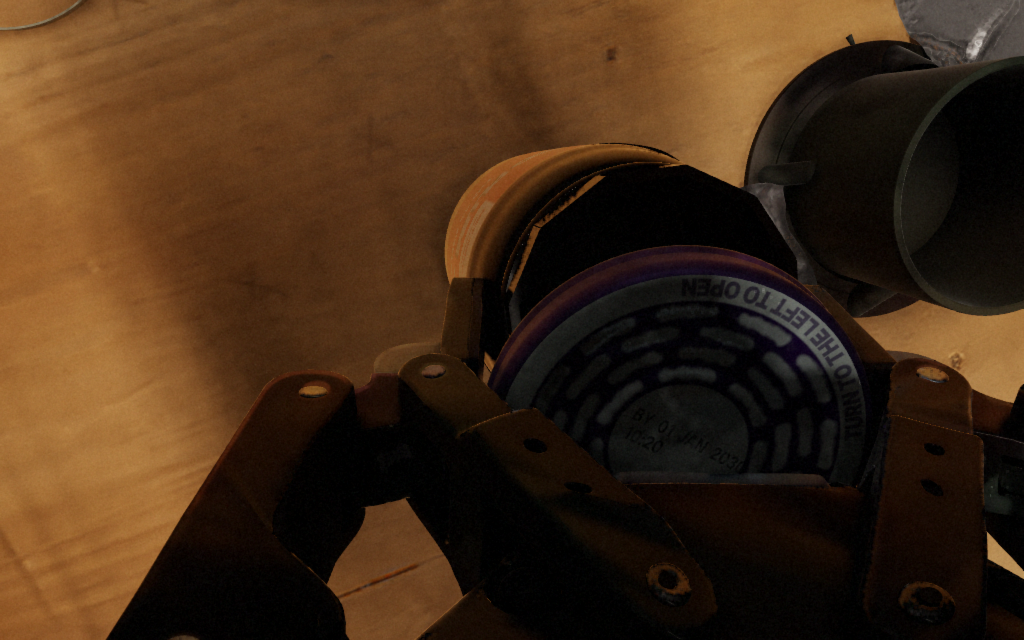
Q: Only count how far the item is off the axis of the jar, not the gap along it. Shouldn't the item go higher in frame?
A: Yes
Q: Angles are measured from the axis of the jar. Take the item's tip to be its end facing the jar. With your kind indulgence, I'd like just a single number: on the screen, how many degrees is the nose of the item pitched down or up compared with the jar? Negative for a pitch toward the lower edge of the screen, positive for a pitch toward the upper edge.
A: +8.3°
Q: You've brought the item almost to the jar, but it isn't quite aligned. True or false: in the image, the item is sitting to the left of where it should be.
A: True
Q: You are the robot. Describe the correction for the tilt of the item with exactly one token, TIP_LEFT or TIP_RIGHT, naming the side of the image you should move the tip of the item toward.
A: TIP_LEFT
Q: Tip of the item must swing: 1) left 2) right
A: 1
